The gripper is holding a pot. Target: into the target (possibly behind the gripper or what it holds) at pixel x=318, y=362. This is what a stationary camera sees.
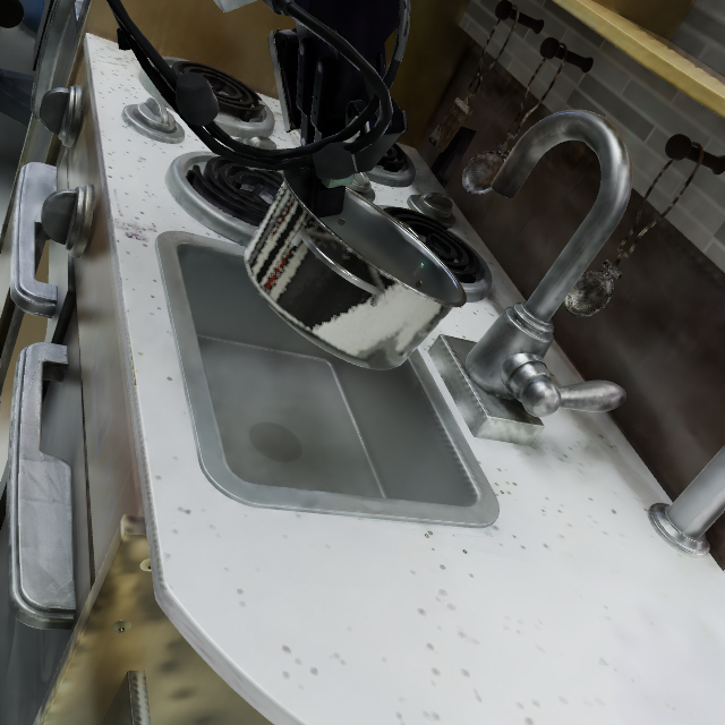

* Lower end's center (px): [319, 313]
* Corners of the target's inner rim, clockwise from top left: [173, 238], [372, 287], [487, 508], [231, 480]
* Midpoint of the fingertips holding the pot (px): [321, 210]
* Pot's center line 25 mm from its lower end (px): [342, 281]
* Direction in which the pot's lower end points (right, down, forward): [-0.57, 0.74, 0.34]
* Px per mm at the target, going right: 1.6
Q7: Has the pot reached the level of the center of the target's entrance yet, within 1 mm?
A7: No
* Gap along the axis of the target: 3.12 cm
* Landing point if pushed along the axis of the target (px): [299, 352]
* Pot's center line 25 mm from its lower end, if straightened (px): [336, 280]
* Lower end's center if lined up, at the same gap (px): [338, 323]
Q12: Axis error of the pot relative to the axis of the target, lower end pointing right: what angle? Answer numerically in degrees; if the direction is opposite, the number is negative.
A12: -8
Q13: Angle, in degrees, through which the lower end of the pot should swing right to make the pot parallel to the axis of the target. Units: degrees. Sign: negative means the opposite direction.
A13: 8
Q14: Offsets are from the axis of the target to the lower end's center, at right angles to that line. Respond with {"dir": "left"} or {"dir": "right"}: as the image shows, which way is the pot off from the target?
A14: {"dir": "left"}
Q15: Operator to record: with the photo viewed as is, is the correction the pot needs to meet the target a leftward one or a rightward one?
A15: Rightward
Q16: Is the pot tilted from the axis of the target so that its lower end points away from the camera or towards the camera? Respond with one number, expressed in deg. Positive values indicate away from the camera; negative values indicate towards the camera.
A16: -9
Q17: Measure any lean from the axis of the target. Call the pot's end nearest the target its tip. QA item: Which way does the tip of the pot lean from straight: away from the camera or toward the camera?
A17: The tip leans 9° toward the camera.
